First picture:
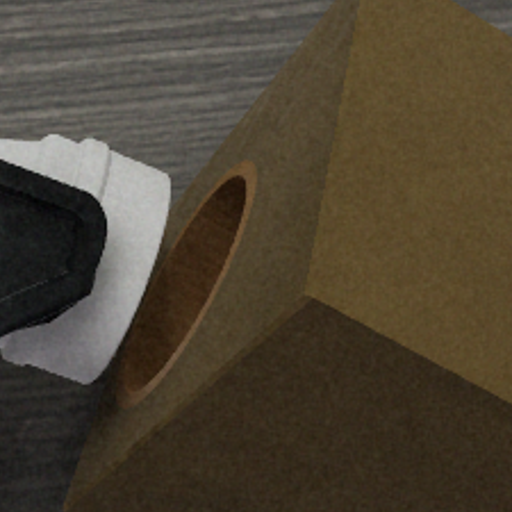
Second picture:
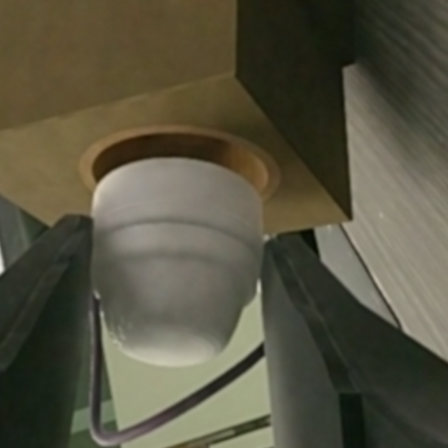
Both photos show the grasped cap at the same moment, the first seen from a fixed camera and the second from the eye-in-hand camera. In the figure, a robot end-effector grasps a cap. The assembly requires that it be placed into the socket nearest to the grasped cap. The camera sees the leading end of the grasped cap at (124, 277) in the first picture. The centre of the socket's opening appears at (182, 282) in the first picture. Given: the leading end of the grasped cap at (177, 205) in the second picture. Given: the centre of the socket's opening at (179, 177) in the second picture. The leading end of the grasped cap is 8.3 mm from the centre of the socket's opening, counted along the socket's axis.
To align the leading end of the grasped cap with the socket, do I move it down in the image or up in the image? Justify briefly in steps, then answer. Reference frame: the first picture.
Leading end at (124, 277), socket at (182, 282)
Gap along the axis ≈ 8.3 mm
Pushed straight in, it lands at (172, 302)
Its miss has a component of 22.6 px down in the image
Scale that way ≈ 6.57 px/mm
Offset = 22.6 / 6.57 = 3.4 mm
Answer: up
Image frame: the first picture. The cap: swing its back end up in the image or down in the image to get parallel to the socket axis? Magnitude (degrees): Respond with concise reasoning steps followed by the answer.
Leading end at (124, 277)
10 mm back along its center line: (62, 254)
If it were straight, that would be at (65, 247)
The difference has a component of 7.6 px down in the image
At about 6.74 px/mm, that's 7.6 / 6.74 = 1.1 mm
Its back end leans asin(1.1 / 10) = 6° that way, so its leading end points up in the image
Answer: up, 6°
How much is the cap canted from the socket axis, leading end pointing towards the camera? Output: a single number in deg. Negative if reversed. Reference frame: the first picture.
-2
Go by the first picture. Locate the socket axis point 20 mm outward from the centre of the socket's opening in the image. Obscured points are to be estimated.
(65, 221)
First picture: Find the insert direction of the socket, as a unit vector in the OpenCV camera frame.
[0.87, 0.46, 0.15]
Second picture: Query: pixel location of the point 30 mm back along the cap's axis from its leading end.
(168, 348)
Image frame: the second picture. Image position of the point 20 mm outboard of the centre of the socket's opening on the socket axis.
(174, 267)
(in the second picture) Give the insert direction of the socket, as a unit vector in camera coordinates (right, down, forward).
[0.06, -0.86, 0.51]
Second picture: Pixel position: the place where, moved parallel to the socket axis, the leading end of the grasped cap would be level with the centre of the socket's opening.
(179, 169)
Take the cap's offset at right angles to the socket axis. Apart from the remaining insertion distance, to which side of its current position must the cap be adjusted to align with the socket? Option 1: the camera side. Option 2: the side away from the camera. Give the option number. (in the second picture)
2
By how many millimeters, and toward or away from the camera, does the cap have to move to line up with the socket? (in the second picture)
3.5 mm away from the camera.
